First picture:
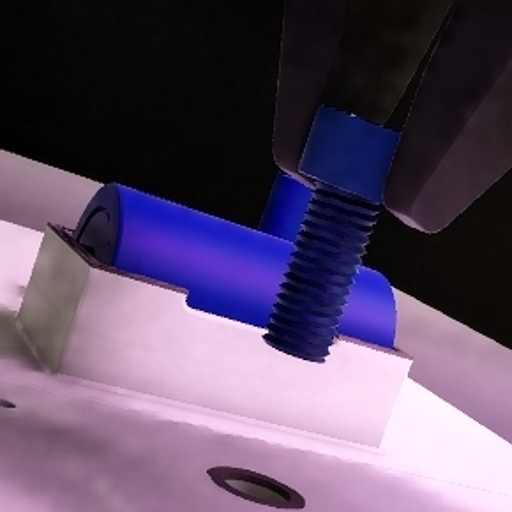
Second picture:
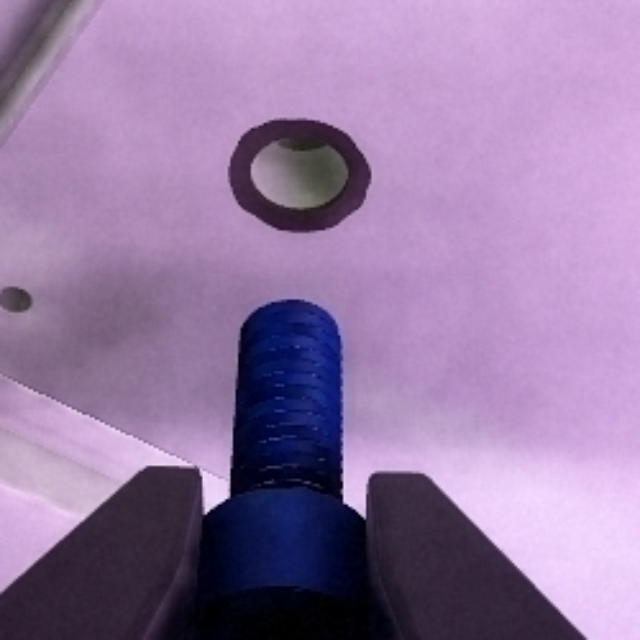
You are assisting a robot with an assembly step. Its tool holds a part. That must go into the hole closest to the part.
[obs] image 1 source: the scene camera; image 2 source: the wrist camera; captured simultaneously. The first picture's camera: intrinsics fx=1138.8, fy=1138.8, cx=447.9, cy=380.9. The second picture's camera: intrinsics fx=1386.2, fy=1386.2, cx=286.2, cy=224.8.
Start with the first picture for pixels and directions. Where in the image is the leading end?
[293, 350]
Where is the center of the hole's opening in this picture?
[257, 487]
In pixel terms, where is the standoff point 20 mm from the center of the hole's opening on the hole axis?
[311, 336]
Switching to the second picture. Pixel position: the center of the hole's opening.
[299, 176]
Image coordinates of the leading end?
[290, 336]
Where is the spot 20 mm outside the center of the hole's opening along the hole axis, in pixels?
[292, 331]
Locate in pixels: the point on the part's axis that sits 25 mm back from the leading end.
[282, 602]
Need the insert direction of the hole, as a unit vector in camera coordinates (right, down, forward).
[0.03, -0.63, 0.77]
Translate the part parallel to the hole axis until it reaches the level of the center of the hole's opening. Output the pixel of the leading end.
[296, 199]
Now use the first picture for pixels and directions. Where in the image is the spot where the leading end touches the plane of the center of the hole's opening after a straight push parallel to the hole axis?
[244, 488]
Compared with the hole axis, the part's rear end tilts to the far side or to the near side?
near side
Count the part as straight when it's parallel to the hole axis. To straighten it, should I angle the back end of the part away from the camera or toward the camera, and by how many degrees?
Away from the camera, 2 degrees
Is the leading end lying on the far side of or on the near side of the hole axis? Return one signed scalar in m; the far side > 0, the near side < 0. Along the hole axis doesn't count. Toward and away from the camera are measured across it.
-0.002
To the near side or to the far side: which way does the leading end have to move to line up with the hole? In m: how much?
far side, 0.002 m
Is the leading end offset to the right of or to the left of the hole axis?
left
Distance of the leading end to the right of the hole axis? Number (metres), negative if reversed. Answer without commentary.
-0.001
